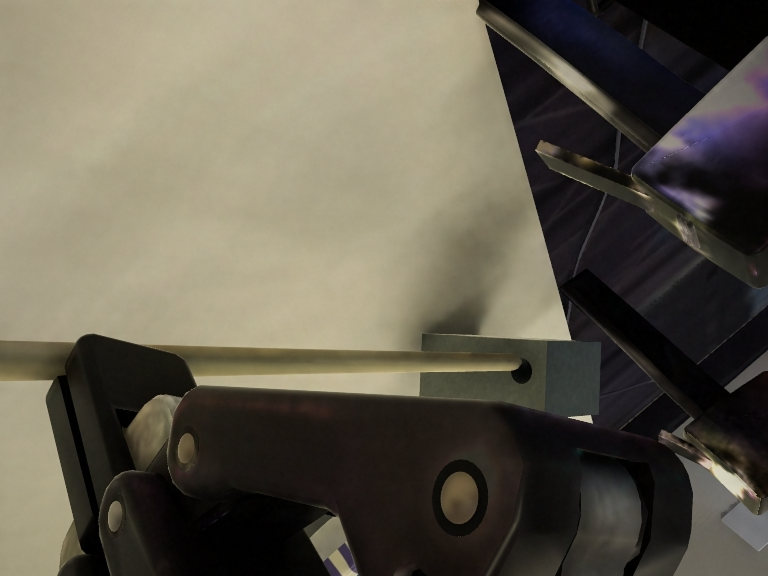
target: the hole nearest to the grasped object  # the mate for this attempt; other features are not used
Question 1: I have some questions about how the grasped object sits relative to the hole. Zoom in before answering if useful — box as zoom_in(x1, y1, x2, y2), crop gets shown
zoom_in(460, 330, 560, 430)
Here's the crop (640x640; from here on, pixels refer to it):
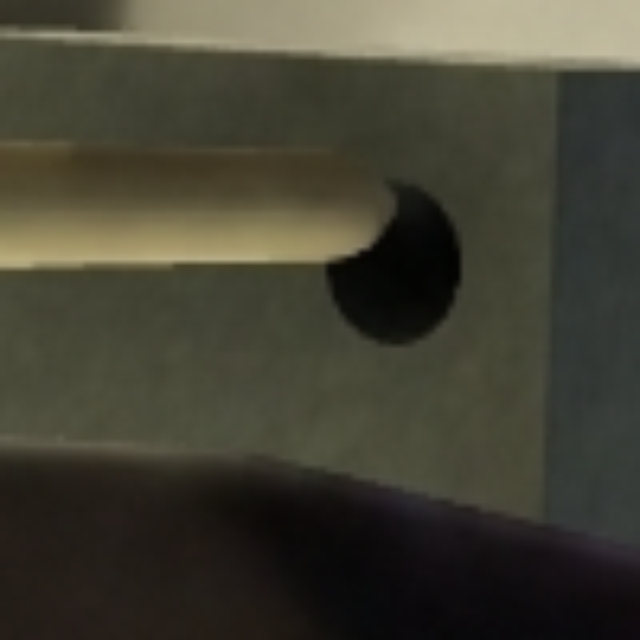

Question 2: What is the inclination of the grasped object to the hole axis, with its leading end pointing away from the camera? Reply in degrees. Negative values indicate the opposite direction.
8

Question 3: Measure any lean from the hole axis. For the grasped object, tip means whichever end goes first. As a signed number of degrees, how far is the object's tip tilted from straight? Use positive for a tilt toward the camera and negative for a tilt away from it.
-8°

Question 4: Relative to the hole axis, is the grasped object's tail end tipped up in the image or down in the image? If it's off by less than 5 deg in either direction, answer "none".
none

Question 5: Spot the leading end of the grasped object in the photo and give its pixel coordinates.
[379, 205]

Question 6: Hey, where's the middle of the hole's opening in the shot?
[392, 263]

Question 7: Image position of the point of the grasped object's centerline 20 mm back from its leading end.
[188, 204]

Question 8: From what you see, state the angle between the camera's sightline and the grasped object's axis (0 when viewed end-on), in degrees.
28 deg

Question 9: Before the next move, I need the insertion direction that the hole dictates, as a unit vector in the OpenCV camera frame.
[0.70, 0.06, 0.71]

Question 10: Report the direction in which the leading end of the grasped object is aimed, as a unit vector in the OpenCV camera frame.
[0.59, 0.07, 0.80]

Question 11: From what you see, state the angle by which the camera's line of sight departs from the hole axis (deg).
36 deg

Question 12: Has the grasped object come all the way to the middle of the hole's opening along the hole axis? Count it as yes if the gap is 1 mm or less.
yes

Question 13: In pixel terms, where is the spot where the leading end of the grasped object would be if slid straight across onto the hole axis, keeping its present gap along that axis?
[385, 263]

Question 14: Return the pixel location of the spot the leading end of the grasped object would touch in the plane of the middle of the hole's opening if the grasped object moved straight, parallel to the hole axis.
[387, 205]
